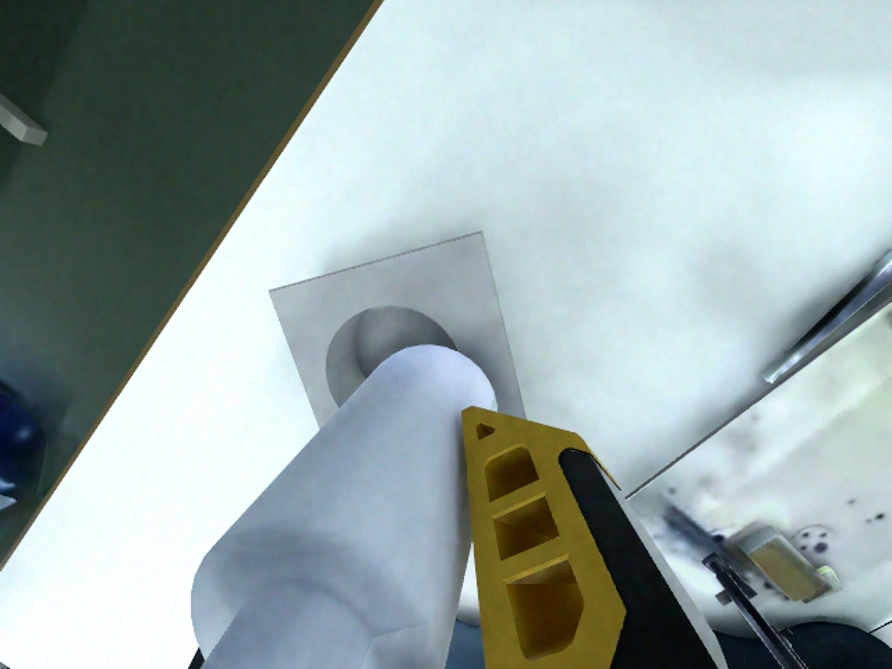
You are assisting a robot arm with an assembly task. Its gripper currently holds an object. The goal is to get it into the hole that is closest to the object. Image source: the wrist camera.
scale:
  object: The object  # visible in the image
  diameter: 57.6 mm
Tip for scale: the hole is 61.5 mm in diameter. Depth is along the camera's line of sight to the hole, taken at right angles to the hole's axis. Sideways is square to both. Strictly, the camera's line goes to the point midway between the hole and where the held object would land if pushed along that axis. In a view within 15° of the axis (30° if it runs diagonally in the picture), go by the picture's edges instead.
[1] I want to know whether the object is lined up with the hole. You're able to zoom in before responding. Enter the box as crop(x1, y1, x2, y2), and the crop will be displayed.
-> crop(110, 129, 650, 669)
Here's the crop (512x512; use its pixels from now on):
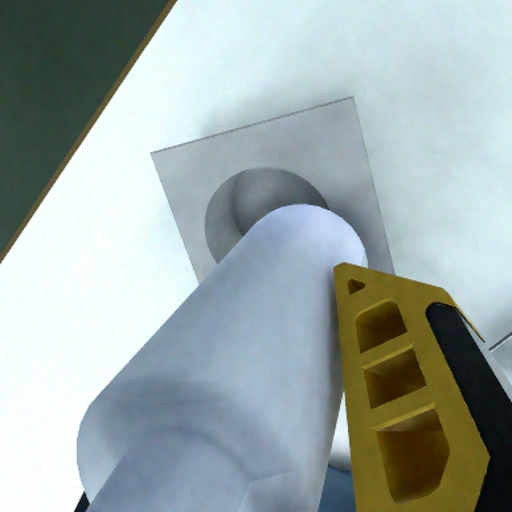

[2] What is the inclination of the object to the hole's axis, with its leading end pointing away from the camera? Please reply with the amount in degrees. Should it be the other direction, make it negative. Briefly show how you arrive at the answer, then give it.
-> If it were straight, the object would be seen about 27° from end-on
It's seen about 25° from end-on
Its back end leans 27 - 25 = 2° nearer to the camera, so its leading end points further from the camera
Answer: 2

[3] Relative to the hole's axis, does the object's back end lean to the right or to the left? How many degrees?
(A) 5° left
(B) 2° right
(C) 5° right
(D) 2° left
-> A

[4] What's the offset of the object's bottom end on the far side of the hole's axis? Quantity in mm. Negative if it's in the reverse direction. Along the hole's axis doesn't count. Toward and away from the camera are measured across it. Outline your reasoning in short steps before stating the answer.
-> Leading end at (303, 266), hole at (268, 232)
Gap along the axis ≈ 5.7 mm
Pushed straight in, it lands at (305, 261)
Its miss has a component of 11.0 px further from the camera
Scale that way ≈ 1.98 px/mm
Offset = 11.0 / 1.98 = 5.6 mm
Answer: 5.6
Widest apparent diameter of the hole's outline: 133 px
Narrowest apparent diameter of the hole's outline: 122 px
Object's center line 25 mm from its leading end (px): (290, 292)
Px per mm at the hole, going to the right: 2.2
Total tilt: 5°
